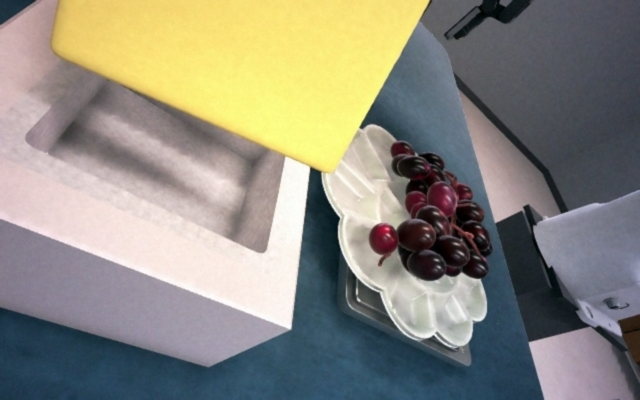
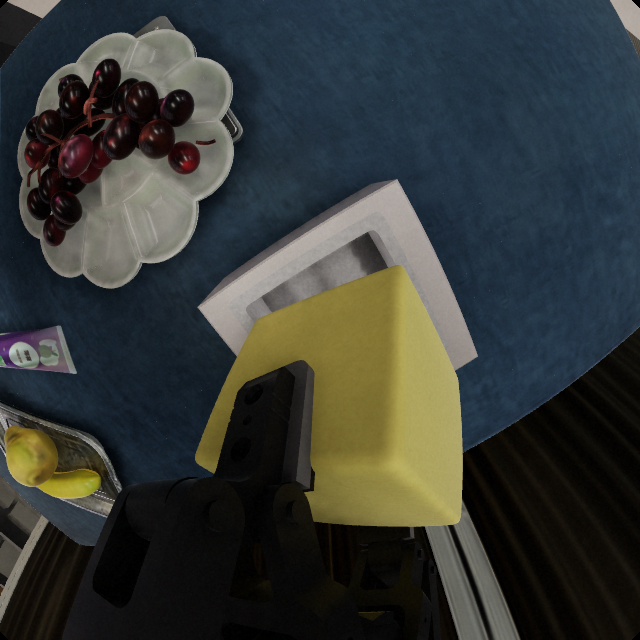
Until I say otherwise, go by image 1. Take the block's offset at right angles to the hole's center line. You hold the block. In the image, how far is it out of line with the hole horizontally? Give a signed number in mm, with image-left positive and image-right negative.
+2 mm

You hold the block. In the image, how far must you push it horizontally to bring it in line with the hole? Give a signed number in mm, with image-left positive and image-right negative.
-2 mm

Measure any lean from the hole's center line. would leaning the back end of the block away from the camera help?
no

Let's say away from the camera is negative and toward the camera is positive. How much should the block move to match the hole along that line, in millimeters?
-3 mm

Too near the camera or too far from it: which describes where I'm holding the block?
Too near the camera.

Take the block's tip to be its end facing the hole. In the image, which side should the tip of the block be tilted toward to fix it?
Left

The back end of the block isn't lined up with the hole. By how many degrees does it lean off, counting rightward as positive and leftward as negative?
-13°

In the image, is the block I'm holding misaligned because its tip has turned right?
Yes
